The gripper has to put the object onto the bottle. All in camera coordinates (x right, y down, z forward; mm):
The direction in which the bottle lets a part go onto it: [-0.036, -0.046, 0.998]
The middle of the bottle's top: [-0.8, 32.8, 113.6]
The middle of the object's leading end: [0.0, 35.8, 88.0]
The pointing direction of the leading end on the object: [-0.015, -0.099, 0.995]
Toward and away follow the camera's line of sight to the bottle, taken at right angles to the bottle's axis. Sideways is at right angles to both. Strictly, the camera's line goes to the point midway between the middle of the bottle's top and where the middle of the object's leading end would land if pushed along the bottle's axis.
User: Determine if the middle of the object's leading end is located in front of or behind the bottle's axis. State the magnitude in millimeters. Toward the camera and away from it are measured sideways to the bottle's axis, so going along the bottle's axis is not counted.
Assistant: Behind, 1.8 mm
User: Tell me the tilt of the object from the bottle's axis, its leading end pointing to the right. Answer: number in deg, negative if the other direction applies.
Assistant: +1.5
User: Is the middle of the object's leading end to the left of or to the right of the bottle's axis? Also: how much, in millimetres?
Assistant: Left, 0.3 mm
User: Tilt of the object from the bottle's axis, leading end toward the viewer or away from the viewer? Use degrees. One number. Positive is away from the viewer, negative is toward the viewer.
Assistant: -2.9
